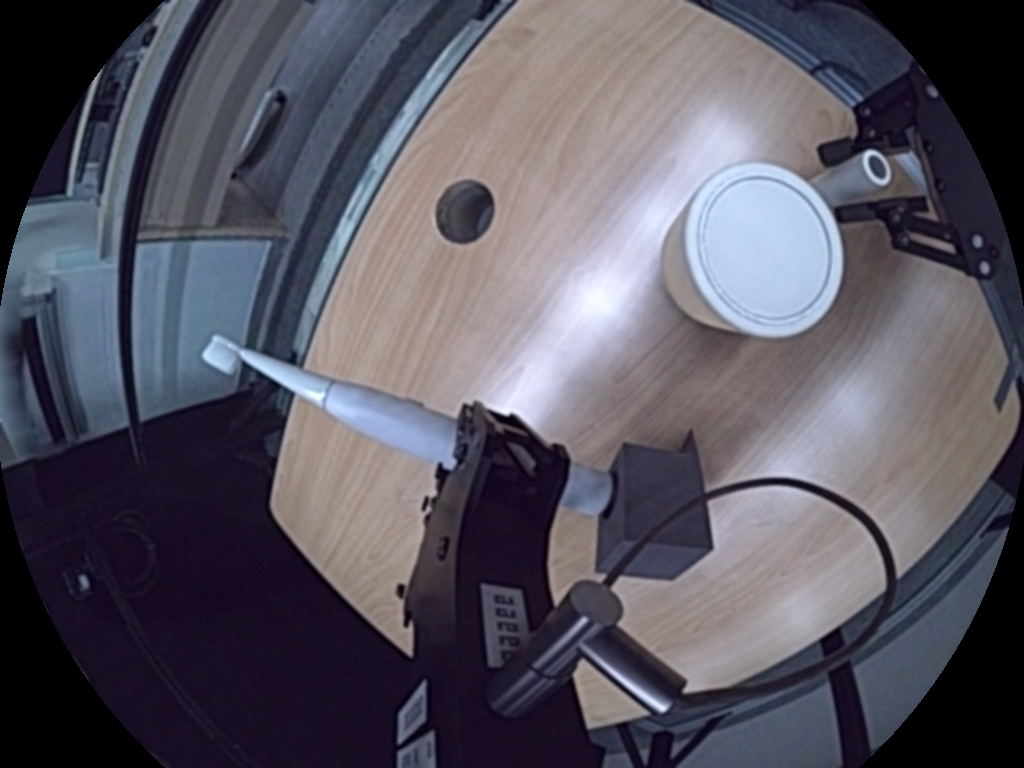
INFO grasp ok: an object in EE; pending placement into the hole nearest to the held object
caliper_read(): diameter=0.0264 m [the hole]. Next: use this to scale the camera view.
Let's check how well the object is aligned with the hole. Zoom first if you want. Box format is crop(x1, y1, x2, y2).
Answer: crop(540, 470, 640, 570)
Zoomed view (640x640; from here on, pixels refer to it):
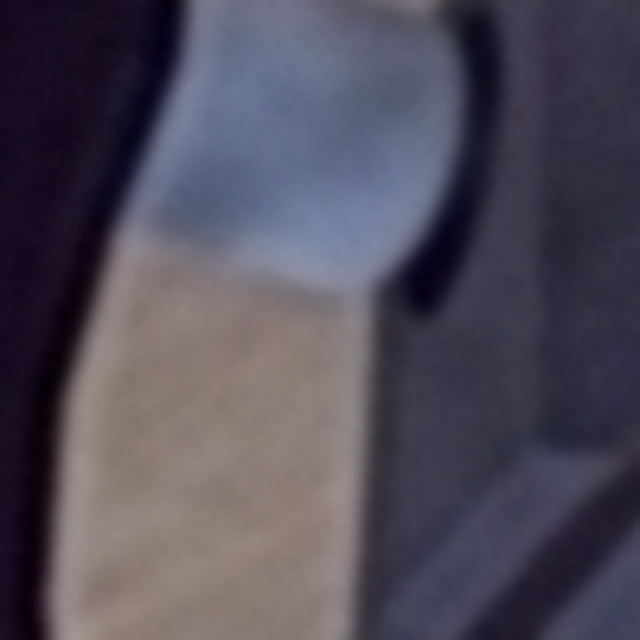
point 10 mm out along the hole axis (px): (331, 140)
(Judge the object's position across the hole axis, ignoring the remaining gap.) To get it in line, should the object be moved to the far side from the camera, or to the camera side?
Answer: To the camera side, 3.9 mm.
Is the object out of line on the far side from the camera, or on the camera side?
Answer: On the far side from the camera, 3.9 mm.
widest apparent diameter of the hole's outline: 325 px
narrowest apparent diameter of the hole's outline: 85 px
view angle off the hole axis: 74.8 degrees
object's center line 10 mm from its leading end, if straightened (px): (271, 131)
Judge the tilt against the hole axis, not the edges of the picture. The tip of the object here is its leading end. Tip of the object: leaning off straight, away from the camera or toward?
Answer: Away
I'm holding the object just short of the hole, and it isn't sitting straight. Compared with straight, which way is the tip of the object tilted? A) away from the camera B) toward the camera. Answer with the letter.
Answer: A
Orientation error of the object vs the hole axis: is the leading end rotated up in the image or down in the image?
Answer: down
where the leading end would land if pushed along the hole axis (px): (436, 161)
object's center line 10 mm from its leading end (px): (283, 121)
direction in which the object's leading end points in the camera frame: [0.92, 0.36, 0.15]
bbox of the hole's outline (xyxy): [398, 1, 504, 321]
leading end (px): (388, 153)
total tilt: 15.8 degrees
